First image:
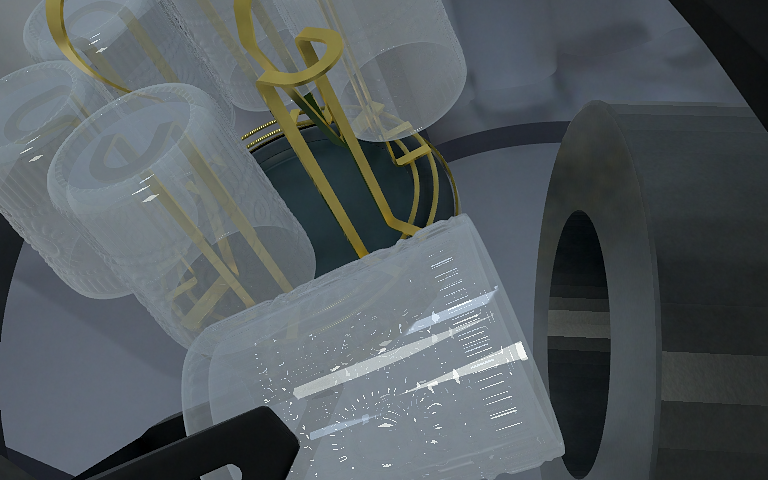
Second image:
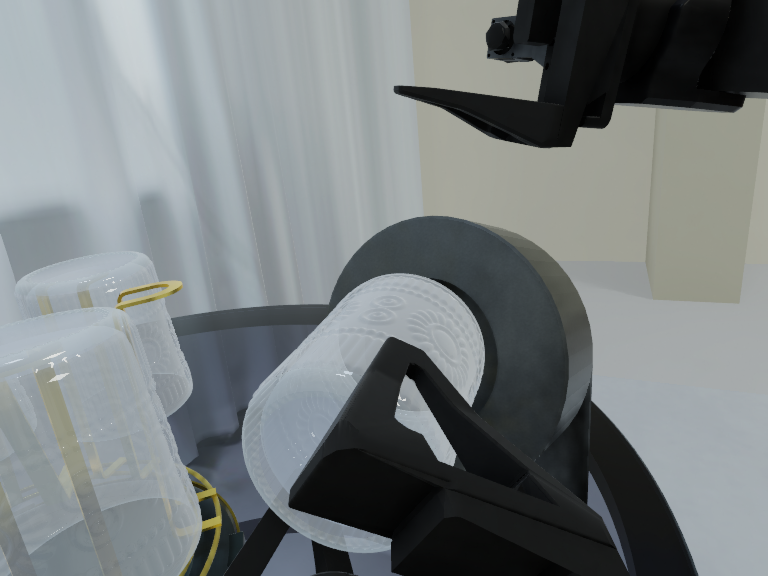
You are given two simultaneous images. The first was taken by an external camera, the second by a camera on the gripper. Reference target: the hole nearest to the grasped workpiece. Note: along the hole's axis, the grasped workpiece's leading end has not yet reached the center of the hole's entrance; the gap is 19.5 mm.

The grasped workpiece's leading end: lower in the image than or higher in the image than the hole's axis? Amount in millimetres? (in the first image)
higher, 2.8 mm
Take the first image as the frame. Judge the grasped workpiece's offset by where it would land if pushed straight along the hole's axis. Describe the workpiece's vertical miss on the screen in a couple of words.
Too far up
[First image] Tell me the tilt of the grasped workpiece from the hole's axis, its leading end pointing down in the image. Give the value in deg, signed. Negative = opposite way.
-23
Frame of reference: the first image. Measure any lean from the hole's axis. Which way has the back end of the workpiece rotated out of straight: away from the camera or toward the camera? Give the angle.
Away from the camera, 5°
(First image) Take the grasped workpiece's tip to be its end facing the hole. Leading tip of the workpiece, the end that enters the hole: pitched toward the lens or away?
Toward the lens
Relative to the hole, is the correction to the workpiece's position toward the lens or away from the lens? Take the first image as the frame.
Away from the lens
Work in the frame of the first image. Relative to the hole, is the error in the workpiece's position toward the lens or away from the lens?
Toward the lens
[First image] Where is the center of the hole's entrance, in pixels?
(572, 340)
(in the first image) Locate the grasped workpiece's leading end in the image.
(513, 328)
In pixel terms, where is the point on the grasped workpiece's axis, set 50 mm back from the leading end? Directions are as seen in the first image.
(364, 385)
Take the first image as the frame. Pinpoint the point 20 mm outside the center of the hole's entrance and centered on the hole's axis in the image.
(508, 337)
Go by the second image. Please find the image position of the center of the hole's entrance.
(424, 353)
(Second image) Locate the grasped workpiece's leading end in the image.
(406, 347)
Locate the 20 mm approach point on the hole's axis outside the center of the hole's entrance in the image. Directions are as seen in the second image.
(404, 359)
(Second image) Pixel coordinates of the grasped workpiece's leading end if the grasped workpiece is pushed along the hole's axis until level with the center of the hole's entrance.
(425, 342)
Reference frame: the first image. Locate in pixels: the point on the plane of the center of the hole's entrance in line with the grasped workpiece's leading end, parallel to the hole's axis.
(576, 331)
